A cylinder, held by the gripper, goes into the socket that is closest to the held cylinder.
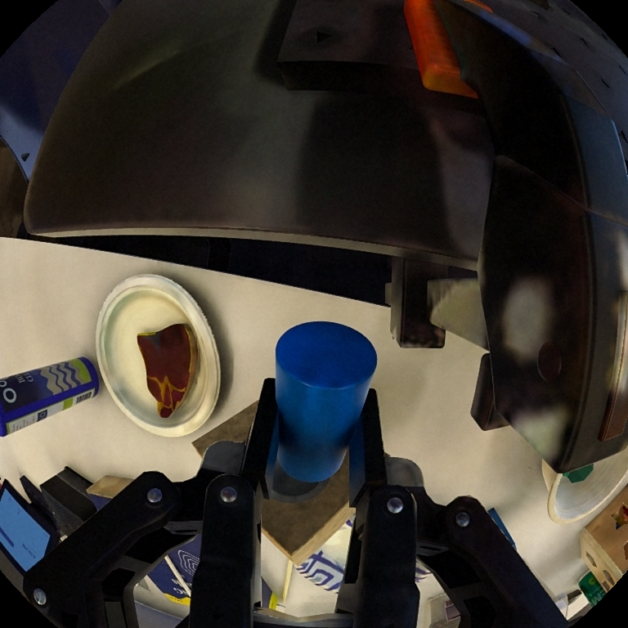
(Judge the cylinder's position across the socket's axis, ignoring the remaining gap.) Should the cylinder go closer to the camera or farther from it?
Farther
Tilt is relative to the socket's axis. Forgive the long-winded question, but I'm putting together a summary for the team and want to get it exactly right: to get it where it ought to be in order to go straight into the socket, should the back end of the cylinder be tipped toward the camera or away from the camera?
Away
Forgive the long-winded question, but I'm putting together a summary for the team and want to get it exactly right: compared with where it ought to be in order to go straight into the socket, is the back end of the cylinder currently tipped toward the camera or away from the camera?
Toward
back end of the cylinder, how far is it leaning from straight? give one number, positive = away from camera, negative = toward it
-2°
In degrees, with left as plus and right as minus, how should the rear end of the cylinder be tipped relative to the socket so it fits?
+6°
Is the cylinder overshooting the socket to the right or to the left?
right
